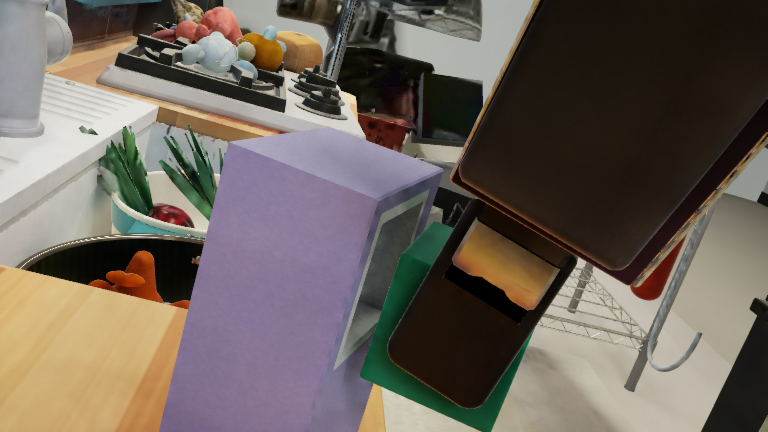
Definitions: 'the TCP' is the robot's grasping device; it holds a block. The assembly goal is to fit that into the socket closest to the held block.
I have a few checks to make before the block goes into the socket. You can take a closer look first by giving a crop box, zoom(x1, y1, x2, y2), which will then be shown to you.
zoom(310, 90, 620, 400)
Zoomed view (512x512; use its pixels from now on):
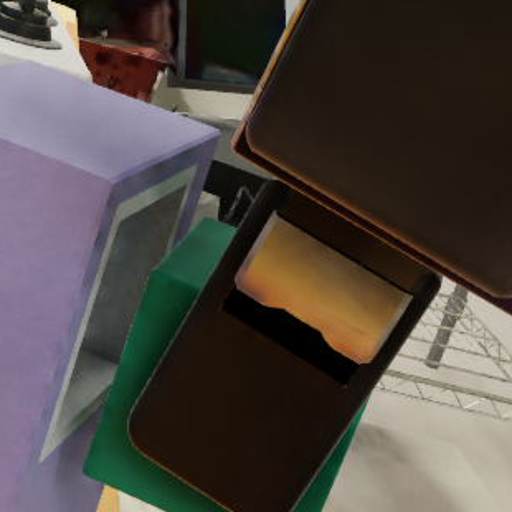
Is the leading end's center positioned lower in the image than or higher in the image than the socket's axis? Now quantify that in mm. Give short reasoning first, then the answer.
Leading end at (144, 337), socket at (123, 303)
Gap along the axis ≈ 4.2 mm
Pushed straight in, it lands at (116, 325)
Its miss has a component of 23.1 px down in the image
Scale that way ≈ 7.47 px/mm
Offset = 23.1 / 7.47 = 3.1 mm
Answer: Lower, 3.1 mm
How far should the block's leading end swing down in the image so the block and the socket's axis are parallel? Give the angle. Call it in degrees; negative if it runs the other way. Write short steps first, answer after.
Leading end at (144, 337)
20 mm back along its center line: (284, 396)
If it were straight, that would be at (284, 395)
The difference has a component of 0.3 px down in the image
At about 7.72 px/mm, that's 0.3 / 7.72 = 0.0 mm
Its rear end leans asin(0.0 / 20) = 0° that way
Answer: 0
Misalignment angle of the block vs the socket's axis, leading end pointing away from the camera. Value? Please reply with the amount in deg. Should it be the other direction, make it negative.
-4
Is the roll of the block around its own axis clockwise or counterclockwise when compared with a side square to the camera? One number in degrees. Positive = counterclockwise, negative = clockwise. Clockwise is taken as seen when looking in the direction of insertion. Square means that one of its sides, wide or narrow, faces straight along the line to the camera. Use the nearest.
24
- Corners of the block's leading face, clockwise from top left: (203, 213), (141, 390), (79, 475), (149, 270)
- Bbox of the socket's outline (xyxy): [51, 183, 187, 438]
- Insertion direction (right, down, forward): [-0.90, -0.35, 0.25]
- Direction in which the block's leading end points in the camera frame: [-0.91, -0.37, 0.19]
